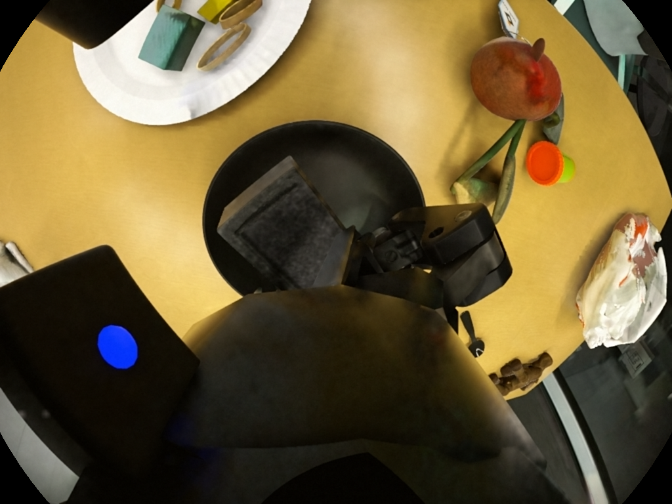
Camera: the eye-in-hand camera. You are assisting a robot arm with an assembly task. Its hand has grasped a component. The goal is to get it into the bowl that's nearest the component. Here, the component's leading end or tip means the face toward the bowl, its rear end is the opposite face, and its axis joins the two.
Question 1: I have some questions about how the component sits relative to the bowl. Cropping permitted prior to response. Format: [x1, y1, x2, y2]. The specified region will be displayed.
[130, 0, 500, 370]
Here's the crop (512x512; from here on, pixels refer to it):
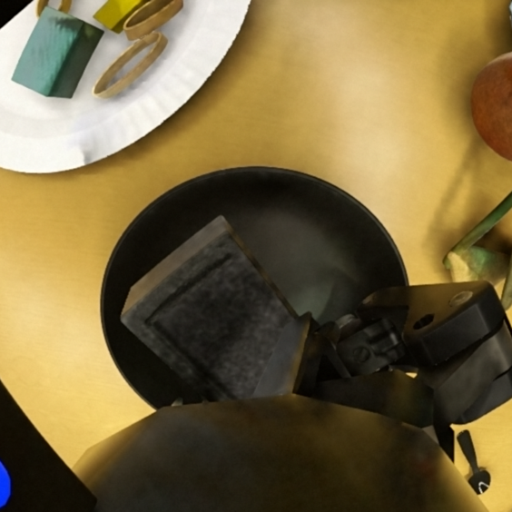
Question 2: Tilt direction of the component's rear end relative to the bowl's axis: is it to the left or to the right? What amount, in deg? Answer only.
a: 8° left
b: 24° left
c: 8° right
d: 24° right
c
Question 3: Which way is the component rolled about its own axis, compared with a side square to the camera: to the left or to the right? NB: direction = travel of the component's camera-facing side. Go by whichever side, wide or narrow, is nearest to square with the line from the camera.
left
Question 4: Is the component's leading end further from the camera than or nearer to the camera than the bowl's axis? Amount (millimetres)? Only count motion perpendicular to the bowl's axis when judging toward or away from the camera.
nearer, 2.0 mm
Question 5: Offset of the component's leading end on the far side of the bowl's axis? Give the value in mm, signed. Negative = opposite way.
-2.0
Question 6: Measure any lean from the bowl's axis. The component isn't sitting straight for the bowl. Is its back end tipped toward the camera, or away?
Toward
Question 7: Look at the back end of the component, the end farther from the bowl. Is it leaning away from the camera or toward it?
Toward it
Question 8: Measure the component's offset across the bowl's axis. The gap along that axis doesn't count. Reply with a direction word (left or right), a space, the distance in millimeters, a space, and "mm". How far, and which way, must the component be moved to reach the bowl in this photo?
left 1.1 mm
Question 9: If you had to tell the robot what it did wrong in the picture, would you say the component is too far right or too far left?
I'd say it's too far right.
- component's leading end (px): (259, 348)
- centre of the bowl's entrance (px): (256, 333)
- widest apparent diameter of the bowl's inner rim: 302 px
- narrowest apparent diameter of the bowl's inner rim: 262 px
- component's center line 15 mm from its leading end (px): (264, 365)
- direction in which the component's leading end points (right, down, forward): [-0.23, -0.52, 0.82]
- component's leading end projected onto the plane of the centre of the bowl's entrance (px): (258, 330)
